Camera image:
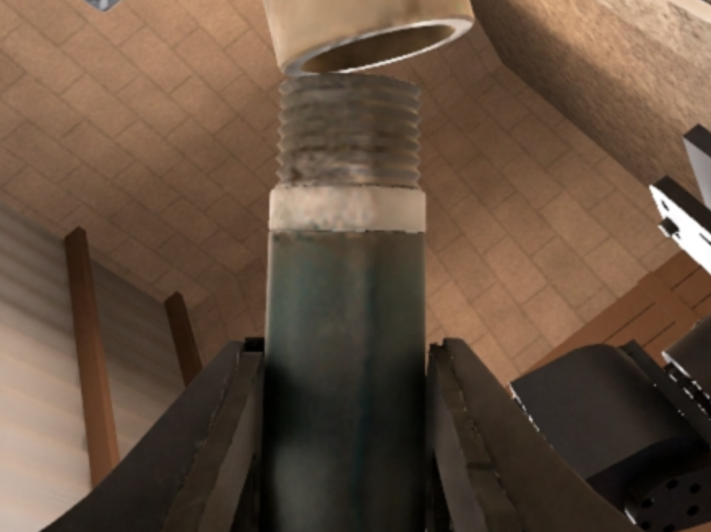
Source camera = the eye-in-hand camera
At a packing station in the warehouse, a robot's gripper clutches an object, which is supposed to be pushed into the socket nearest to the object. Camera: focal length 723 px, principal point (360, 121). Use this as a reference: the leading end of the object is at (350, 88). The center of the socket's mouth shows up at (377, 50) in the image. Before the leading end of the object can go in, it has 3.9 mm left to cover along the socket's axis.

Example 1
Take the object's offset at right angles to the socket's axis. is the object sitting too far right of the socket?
no
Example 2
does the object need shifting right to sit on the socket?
yes
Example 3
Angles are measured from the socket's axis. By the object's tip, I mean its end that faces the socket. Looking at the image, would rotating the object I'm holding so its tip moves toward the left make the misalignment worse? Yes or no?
No
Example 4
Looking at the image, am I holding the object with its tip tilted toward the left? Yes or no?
No
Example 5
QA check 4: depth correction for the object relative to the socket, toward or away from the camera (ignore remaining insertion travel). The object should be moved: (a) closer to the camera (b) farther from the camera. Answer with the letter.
a
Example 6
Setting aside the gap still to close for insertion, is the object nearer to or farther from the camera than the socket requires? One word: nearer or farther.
farther
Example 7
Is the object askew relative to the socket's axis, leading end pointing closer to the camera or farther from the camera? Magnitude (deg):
6° farther
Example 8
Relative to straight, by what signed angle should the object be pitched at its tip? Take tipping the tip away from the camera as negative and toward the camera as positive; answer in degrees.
+6°
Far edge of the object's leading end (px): (353, 102)
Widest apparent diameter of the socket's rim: 153 px
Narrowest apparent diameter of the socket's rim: 27 px
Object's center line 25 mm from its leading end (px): (346, 269)
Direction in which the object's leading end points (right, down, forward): [0.02, -0.99, 0.17]
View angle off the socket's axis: 80°
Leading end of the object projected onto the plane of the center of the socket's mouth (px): (343, 62)
